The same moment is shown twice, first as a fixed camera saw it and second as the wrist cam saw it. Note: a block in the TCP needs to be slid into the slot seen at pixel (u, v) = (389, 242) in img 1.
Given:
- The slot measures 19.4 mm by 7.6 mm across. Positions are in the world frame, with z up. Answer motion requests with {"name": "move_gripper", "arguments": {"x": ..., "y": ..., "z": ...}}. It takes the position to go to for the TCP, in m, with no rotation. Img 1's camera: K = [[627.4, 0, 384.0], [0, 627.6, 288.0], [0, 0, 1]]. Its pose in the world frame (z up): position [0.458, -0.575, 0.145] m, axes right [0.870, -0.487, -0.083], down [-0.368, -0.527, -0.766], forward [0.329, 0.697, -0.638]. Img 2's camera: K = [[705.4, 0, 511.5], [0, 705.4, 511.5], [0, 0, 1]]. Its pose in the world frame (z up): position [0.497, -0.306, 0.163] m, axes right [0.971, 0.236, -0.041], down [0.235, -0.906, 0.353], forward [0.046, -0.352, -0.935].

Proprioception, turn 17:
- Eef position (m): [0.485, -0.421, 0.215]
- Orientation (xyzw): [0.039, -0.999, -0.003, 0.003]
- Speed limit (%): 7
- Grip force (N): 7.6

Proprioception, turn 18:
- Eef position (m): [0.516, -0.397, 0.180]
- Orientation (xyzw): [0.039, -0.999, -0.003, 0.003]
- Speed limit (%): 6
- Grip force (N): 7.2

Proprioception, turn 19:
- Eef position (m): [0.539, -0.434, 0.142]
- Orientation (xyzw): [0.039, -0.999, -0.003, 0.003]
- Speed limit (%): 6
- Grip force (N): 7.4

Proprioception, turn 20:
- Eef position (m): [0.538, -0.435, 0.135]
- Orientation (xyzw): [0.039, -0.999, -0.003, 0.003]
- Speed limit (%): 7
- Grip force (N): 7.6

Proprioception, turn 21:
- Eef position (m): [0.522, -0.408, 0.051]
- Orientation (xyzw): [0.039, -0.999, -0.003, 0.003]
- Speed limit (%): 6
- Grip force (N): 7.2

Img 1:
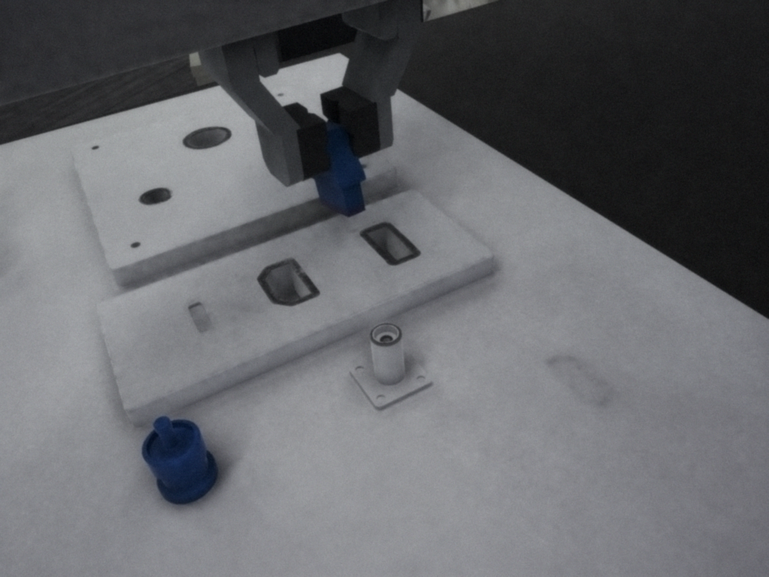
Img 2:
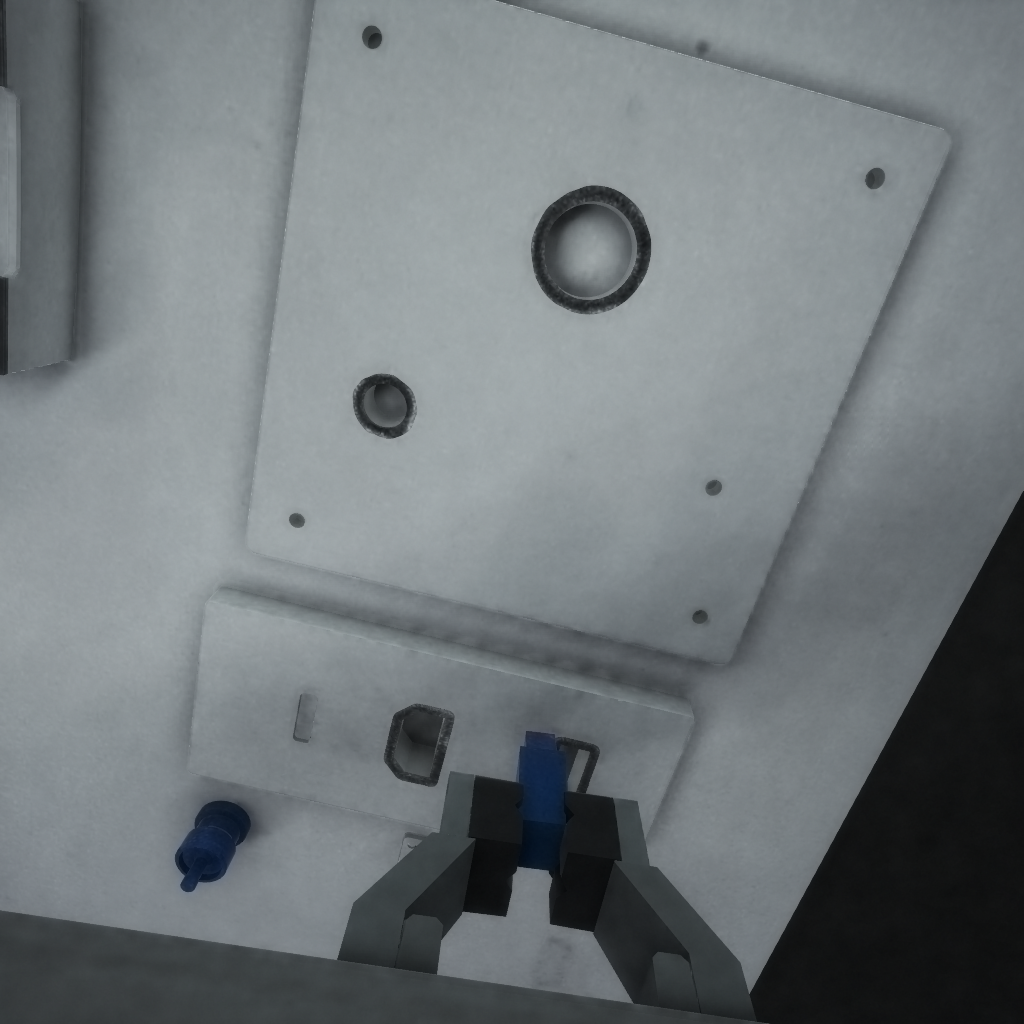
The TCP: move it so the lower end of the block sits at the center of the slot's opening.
{"name": "move_gripper", "arguments": {"x": 0.532, "y": -0.419, "z": 0.039}}
